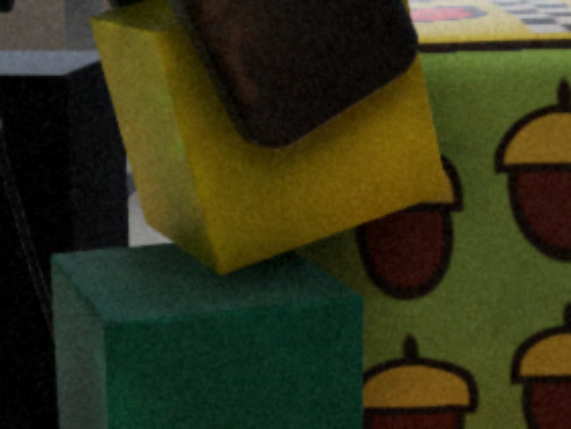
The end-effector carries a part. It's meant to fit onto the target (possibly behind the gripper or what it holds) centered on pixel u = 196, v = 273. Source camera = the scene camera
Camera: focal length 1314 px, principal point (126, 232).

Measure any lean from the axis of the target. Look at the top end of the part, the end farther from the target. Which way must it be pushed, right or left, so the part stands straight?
Right

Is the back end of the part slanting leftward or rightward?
It slants leftward.

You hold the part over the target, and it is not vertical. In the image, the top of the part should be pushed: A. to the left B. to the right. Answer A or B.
B

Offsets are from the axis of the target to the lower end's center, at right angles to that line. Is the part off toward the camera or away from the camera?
away from the camera

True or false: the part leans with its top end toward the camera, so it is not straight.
True

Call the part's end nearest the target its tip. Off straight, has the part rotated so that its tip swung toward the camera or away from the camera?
Away from the camera

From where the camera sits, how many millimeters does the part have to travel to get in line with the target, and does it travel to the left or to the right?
11.0 mm, to the left

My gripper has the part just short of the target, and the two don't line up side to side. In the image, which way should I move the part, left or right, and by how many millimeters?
Left, 11.0 mm
